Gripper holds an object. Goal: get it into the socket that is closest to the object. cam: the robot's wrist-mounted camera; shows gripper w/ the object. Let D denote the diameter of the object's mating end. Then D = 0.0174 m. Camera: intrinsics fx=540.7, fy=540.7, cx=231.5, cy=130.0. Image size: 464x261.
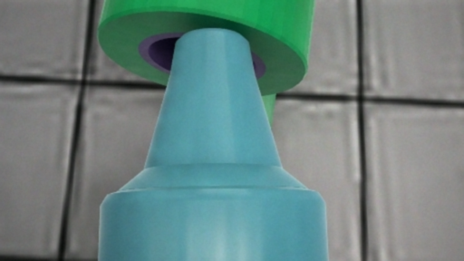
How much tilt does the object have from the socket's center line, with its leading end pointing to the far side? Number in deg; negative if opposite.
-4.5

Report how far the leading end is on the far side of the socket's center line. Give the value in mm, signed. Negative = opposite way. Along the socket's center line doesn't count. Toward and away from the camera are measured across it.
-13.9

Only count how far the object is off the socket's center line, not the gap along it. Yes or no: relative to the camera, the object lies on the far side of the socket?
No

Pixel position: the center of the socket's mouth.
(202, 61)

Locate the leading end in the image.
(212, 38)

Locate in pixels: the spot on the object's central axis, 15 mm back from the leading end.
(213, 132)

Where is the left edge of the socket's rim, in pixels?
(147, 51)

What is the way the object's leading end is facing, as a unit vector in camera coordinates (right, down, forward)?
[-0.01, -0.99, 0.16]

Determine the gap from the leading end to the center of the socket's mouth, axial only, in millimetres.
1.4

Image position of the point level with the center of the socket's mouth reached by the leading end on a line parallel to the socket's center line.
(213, 30)

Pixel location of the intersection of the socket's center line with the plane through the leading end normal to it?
(200, 68)

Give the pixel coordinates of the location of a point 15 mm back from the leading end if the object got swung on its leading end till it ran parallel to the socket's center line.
(196, 129)
